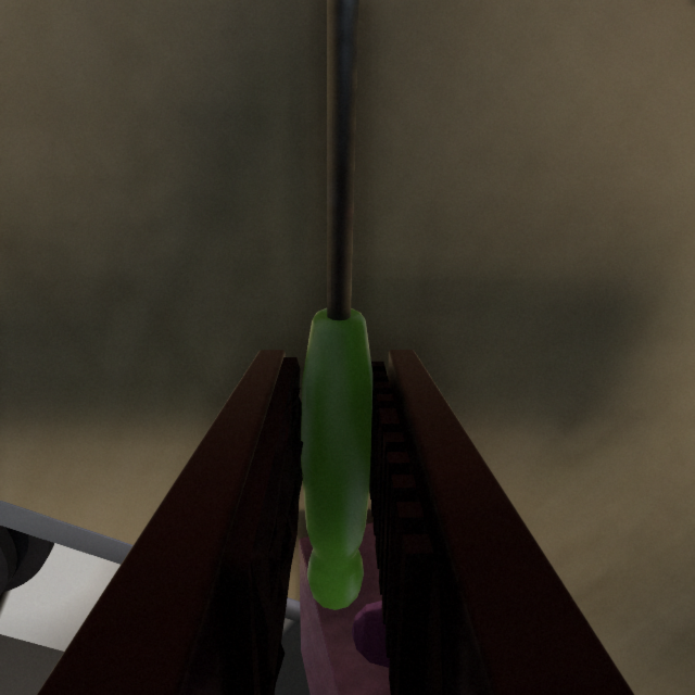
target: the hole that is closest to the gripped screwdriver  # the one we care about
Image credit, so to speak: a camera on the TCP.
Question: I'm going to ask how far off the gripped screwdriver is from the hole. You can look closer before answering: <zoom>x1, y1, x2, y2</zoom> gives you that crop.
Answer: <zoom>100, 325, 470, 695</zoom>
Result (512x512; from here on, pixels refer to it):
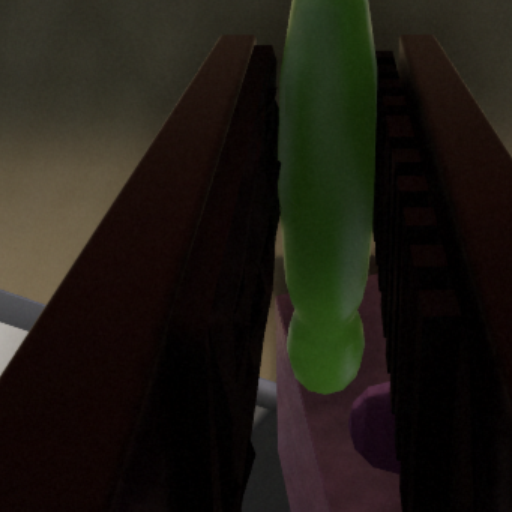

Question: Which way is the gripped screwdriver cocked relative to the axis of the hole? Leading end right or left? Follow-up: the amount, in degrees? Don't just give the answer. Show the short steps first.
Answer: Leading end at (325, 365)
50 mm back along its center line: (330, 42)
If it were straight, that would be at (337, 44)
The difference has a component of 7.6 px left
At about 10.14 px/mm, that's 7.6 / 10.14 = 0.7 mm
Its rear end leans asin(0.7 / 50) = 1° that way, so its leading end points right
Answer: Right, 1°

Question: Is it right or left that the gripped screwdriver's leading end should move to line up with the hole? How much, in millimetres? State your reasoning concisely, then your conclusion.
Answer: Leading end at (325, 365), hole at (393, 424)
Gap along the axis ≈ 10.0 mm
Pushed straight in, it lands at (323, 409)
Its miss has a component of 71.2 px left
Scale that way ≈ 7.15 px/mm
Offset = 71.2 / 7.15 = 10.0 mm
Answer: Right, 10.0 mm

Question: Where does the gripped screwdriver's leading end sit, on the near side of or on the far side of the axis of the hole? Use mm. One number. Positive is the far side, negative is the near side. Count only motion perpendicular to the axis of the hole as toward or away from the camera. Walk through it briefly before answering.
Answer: Leading end at (325, 365), hole at (393, 424)
Gap along the axis ≈ 10.0 mm
Pushed straight in, it lands at (323, 409)
Its miss has a component of 6.5 px to the far side
Scale that way ≈ 7.0 px/mm
Offset = 6.5 / 7.0 = 0.9 mm
Answer: 0.9

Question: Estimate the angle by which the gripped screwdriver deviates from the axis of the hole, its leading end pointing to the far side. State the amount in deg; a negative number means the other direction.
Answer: 0
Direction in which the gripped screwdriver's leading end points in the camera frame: [-0.02, 0.88, 0.48]
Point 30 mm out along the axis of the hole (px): (412, 275)
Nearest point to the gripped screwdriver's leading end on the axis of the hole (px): (399, 380)
